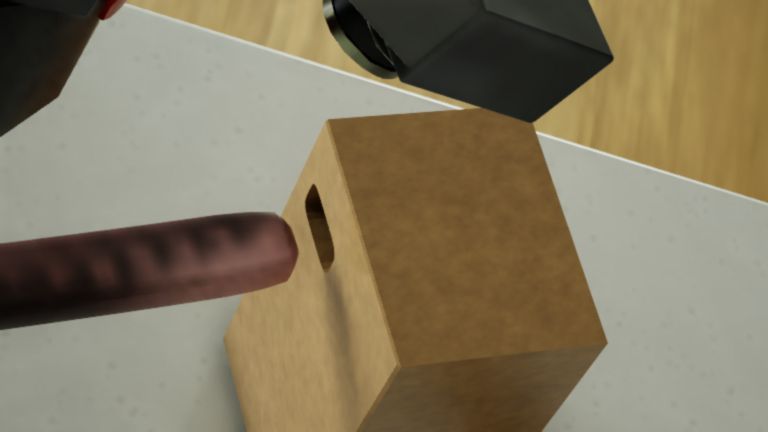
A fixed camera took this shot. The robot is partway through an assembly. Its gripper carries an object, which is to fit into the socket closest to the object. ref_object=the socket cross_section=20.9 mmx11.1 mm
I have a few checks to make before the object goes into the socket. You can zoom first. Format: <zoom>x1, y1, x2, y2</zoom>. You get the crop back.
<zoom>0, 22, 410, 432</zoom>
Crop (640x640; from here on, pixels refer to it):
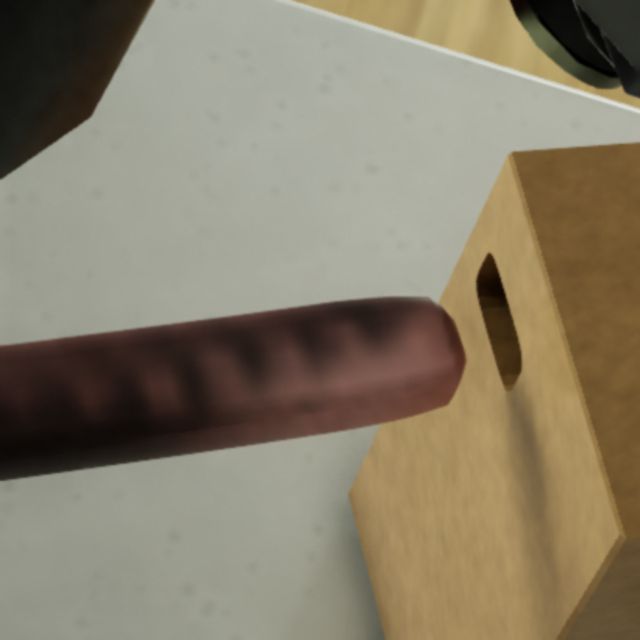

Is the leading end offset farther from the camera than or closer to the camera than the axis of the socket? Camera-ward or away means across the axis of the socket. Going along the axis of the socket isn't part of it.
Closer

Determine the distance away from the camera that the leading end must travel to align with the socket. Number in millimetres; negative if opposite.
2.9

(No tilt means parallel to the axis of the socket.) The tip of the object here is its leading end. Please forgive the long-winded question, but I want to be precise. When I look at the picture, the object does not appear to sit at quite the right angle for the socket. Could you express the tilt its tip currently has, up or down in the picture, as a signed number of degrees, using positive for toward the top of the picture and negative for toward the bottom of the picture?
+4°

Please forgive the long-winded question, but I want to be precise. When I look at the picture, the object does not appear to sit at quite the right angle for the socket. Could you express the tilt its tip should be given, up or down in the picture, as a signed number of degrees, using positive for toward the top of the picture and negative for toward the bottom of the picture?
-4°

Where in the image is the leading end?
(455, 346)

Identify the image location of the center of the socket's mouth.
(498, 322)

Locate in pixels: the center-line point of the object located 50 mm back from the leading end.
(133, 402)

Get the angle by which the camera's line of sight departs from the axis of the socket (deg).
70°

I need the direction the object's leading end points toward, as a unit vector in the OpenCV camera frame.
[0.91, -0.16, 0.38]

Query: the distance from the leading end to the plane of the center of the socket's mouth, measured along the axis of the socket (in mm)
8.2 mm

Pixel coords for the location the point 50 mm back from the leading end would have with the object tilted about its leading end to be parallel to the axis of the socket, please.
(129, 376)

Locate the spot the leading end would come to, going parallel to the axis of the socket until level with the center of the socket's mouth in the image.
(507, 341)

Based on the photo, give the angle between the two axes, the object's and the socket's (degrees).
4°
